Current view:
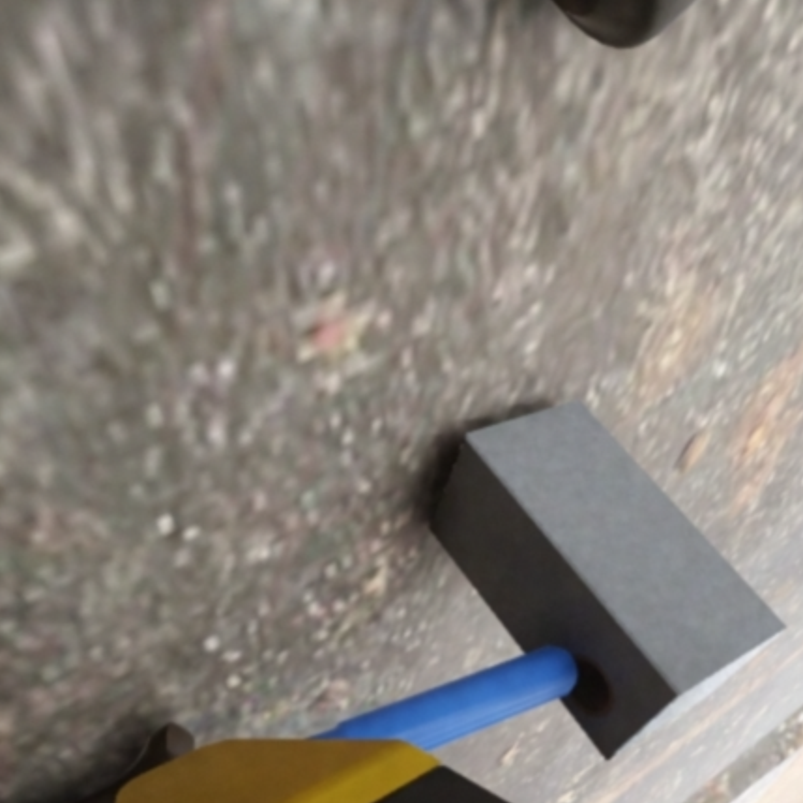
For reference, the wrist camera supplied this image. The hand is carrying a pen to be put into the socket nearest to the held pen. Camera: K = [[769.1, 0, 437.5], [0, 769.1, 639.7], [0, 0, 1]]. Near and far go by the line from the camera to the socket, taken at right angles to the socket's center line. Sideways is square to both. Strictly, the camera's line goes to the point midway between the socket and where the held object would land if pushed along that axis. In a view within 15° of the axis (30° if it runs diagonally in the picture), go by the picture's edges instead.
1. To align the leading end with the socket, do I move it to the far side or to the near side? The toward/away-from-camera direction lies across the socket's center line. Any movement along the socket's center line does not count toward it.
Near side
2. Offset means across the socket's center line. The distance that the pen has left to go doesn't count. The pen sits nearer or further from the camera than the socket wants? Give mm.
Further, 1.4 mm.
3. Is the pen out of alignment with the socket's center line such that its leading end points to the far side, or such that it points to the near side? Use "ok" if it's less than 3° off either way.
ok
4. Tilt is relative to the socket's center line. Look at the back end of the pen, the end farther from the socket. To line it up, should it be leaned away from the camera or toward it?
Toward it
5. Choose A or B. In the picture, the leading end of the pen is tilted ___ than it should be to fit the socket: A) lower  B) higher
A
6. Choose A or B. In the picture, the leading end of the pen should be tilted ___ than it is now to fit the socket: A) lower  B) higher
B
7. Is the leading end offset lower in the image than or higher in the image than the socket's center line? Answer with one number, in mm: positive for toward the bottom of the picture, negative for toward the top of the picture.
-4.8
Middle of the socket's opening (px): (587,685)
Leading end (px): (564,667)
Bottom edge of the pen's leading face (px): (574,689)
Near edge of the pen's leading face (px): (577,659)
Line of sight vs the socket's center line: 52°
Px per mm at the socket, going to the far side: 3.6
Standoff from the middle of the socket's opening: 1.3 mm
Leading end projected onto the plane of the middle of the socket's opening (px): (569,664)
